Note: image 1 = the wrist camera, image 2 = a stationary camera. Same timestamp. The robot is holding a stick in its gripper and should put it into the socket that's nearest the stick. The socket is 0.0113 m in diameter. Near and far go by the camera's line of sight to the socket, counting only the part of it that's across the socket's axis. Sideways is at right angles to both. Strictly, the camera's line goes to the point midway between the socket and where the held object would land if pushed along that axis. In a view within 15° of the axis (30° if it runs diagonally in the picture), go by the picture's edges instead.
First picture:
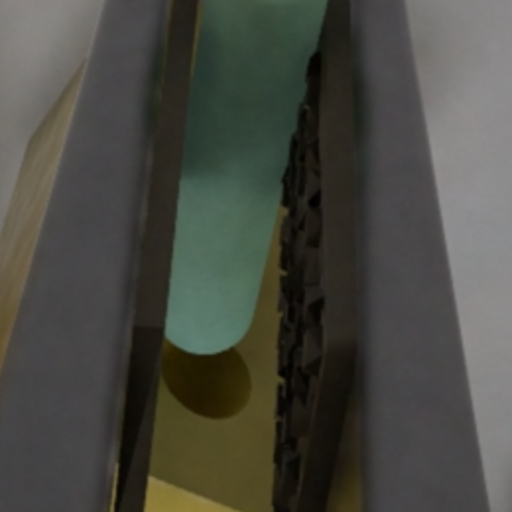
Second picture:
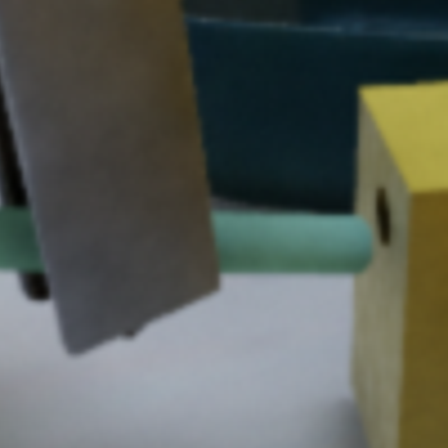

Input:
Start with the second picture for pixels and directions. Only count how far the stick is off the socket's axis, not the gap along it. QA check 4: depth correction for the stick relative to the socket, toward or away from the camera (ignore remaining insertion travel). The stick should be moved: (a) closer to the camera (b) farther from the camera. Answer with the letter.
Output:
b
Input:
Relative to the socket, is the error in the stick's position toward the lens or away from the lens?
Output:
Toward the lens
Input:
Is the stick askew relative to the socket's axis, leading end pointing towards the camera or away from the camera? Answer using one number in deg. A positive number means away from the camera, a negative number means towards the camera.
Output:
27
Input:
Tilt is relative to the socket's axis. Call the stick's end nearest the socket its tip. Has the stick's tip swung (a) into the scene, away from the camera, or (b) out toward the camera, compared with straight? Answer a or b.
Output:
a
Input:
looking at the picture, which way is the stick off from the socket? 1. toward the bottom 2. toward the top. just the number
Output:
1
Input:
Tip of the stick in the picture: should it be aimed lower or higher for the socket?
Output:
higher
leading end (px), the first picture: (204, 308)
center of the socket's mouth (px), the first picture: (206, 373)
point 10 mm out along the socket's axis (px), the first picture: (249, 325)
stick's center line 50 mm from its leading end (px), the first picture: (246, 95)
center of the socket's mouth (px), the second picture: (383, 216)
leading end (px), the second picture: (356, 245)
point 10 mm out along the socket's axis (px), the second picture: (330, 220)
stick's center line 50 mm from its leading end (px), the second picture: (108, 240)
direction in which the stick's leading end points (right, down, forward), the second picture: [0.81, 0.14, 0.57]
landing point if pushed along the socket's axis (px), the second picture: (387, 242)
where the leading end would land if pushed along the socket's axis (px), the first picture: (179, 336)
